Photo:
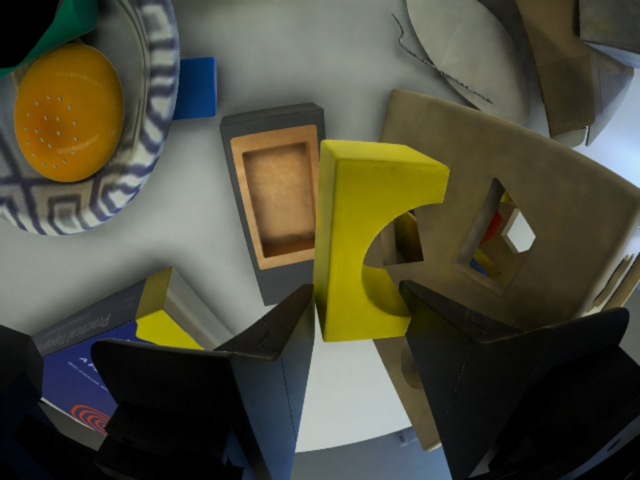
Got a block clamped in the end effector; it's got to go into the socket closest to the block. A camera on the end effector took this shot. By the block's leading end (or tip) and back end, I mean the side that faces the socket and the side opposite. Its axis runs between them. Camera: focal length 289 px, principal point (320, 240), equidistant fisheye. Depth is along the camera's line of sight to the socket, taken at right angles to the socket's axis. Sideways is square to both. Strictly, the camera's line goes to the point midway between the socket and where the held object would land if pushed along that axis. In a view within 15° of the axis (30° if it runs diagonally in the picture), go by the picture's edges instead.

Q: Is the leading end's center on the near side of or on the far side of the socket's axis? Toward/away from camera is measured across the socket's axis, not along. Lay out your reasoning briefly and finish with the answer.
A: Leading end at (356, 223), socket at (284, 204)
Gap along the axis ≈ 48.5 mm
Pushed straight in, it lands at (323, 174)
Its miss has a component of 10.4 px to the near side
Scale that way ≈ 1.75 px/mm
Offset = 10.4 / 1.75 = 5.9 mm
So: near side

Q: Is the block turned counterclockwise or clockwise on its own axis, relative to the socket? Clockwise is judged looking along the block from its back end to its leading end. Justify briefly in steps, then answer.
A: Across its leading end, its midline runs from (315, 223) to (393, 223)
Matched to the socket, that would run from (315, 229) to (394, 218)
So it's rolled about 8° clockwise
So: clockwise

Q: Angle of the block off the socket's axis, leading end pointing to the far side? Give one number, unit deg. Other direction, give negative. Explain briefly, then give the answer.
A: If it were straight, the block would be seen about 38° from end-on
It's seen about 30° from end-on
Its back end leans 38 - 30 = 8° to the near side, so its leading end points to the far side
So: 8

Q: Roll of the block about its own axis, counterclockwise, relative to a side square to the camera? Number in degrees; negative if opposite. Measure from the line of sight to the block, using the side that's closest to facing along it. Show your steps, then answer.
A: Across its leading end, its midline runs from (315, 223) to (393, 223)
Square to the camera, that would run from (320, 242) to (392, 204)
So it's rolled about 31° clockwise
So: -31

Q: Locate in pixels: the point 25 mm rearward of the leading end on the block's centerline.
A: (375, 261)

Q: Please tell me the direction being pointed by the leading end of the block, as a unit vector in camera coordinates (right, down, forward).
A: [-0.12, -0.49, 0.86]
